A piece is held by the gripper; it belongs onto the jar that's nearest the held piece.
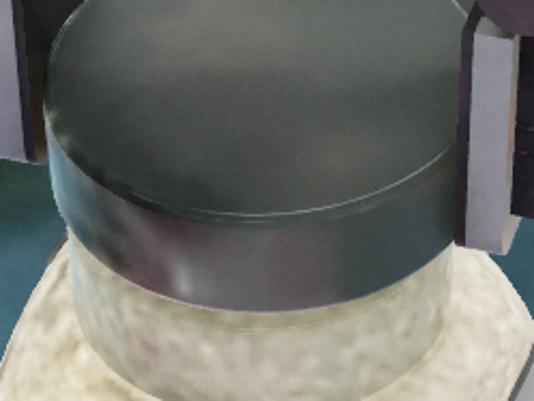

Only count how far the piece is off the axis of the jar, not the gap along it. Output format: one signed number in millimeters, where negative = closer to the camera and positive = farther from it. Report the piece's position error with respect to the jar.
1.3
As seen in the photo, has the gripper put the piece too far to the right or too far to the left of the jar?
It has put it too far to the right.
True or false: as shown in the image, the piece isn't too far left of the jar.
True
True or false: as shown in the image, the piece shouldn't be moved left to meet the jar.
False
